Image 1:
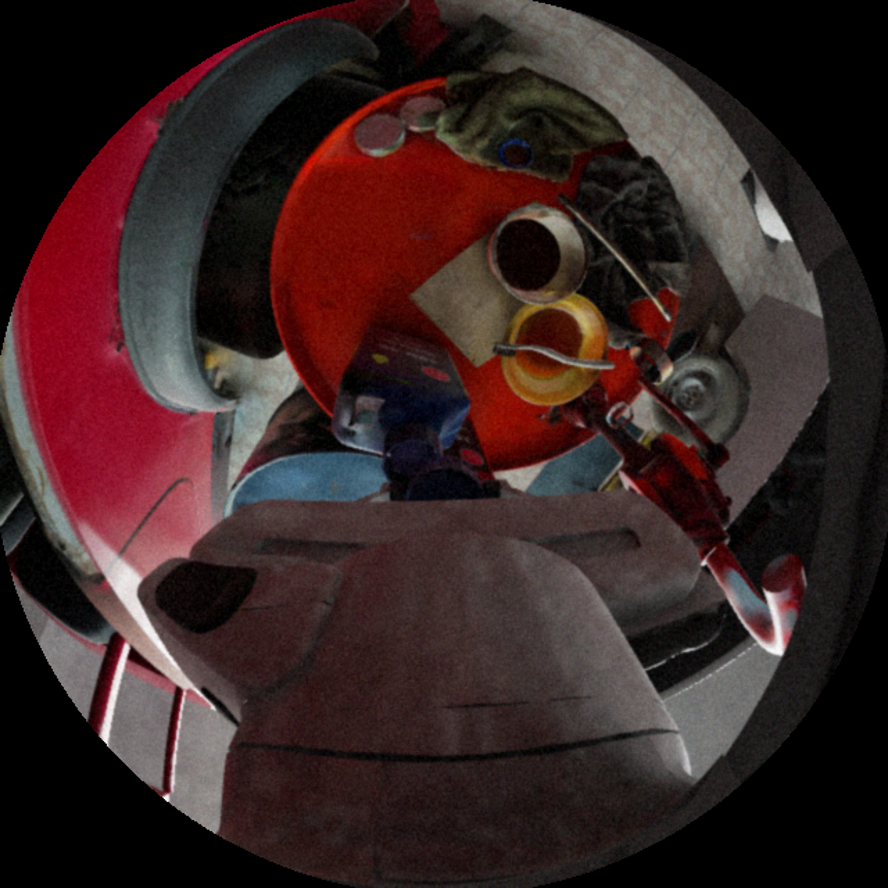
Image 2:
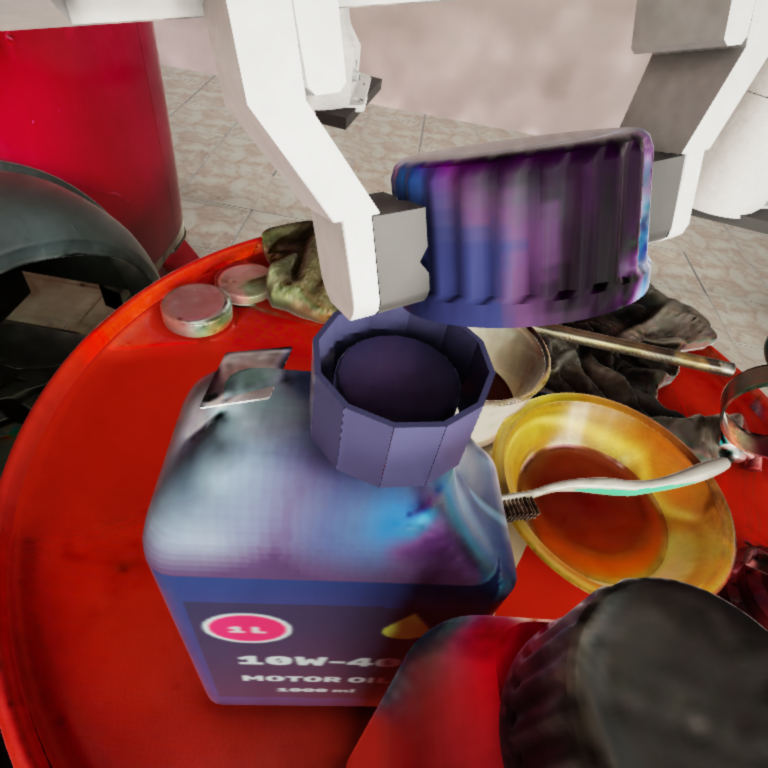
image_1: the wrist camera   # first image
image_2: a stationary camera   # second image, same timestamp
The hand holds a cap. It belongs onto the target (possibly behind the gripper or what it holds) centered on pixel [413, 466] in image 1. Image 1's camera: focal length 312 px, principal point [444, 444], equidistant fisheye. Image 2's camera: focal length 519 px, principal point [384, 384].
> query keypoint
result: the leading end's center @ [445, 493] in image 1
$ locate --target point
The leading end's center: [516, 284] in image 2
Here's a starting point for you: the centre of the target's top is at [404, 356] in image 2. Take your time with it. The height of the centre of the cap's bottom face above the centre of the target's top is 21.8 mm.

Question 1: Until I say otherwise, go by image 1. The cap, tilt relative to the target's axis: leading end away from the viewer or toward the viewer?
away
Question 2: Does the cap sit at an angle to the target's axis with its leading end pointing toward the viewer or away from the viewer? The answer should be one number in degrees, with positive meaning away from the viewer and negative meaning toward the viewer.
25.3
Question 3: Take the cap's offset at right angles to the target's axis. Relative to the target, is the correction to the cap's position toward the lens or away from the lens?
Toward the lens
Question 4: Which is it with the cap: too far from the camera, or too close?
Too far from the camera, 7.6 mm.
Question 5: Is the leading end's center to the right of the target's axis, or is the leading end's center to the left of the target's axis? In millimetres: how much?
18.4 mm right
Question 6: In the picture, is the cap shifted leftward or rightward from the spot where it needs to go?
It's shifted rightward.
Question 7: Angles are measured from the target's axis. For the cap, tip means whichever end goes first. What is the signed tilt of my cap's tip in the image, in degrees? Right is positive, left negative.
4.3°
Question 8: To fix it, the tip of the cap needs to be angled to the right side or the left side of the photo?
It needs to be angled to the left side.
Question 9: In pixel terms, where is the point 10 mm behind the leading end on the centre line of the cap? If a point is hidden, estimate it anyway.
[445, 498]
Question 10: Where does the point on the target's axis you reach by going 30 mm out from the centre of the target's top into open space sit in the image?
[415, 497]
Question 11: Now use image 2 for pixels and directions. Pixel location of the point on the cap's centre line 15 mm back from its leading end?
[515, 209]
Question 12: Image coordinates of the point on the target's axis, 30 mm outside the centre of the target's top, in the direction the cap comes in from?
[430, 241]
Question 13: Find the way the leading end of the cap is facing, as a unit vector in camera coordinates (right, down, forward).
[0.13, 0.89, 0.44]
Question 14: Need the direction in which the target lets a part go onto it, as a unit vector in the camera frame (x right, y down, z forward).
[-0.14, 0.68, 0.72]
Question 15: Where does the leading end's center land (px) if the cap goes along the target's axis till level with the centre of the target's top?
[487, 360]
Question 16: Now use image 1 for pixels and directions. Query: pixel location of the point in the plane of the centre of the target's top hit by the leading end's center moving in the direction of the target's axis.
[441, 471]
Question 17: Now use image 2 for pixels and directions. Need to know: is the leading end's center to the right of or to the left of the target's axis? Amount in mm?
18.7 mm right
